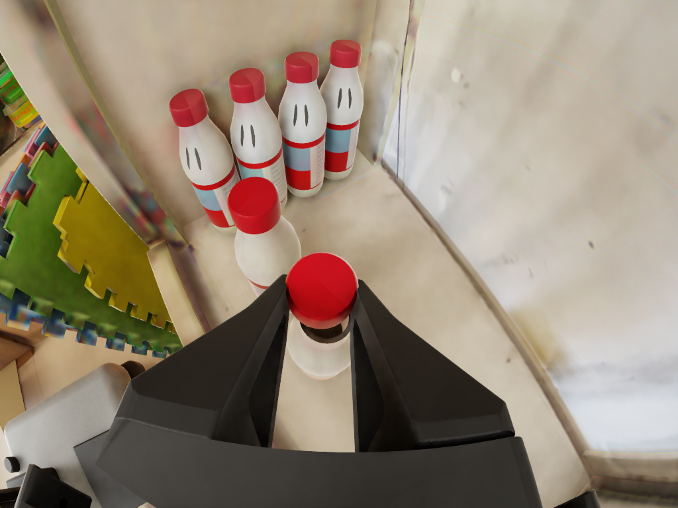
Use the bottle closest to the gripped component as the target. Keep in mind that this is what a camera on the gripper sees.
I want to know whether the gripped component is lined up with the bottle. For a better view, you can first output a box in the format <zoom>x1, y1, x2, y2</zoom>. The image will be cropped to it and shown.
<zoom>270, 250, 400, 380</zoom>
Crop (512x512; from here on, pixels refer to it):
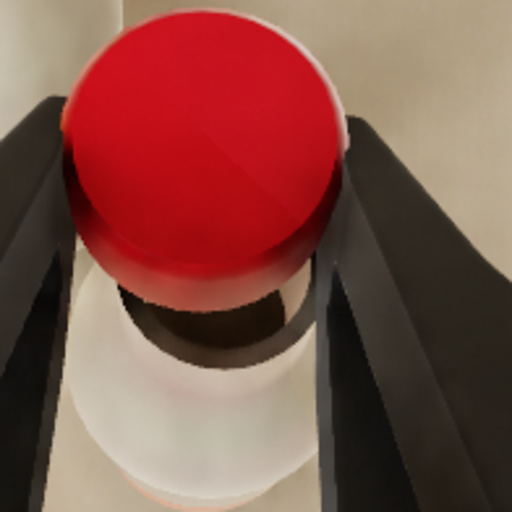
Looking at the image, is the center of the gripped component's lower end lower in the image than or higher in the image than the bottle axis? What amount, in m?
higher, 0.006 m
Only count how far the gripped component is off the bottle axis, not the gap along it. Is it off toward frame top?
Yes
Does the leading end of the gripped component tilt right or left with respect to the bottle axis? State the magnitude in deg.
0°
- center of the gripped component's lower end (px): (200, 181)
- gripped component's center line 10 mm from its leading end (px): (203, 149)
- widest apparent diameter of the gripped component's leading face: 266 px
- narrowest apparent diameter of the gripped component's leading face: 253 px
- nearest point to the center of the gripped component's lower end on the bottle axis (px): (225, 247)
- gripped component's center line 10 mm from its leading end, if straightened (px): (202, 147)
